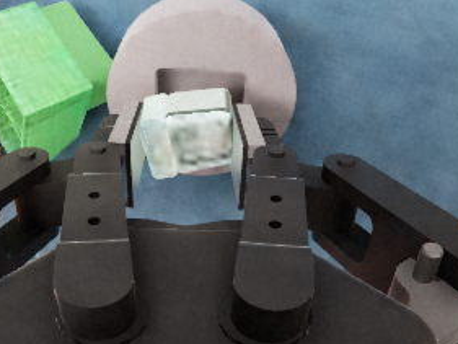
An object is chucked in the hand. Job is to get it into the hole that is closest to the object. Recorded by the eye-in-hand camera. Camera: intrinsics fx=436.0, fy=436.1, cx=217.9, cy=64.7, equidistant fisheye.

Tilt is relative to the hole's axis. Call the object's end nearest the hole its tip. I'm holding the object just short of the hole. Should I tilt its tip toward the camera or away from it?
Toward the camera.
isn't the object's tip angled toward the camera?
no
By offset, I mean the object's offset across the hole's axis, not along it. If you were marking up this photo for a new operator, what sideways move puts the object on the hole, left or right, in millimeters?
Right, 4 mm
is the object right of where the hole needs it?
no
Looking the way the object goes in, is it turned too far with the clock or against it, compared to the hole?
Against it
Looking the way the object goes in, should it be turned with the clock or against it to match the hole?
With it
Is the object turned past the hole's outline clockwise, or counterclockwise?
counterclockwise
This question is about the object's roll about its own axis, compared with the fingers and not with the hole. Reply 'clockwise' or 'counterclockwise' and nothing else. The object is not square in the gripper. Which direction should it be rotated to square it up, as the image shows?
clockwise
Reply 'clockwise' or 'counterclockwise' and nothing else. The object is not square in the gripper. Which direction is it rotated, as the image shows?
counterclockwise
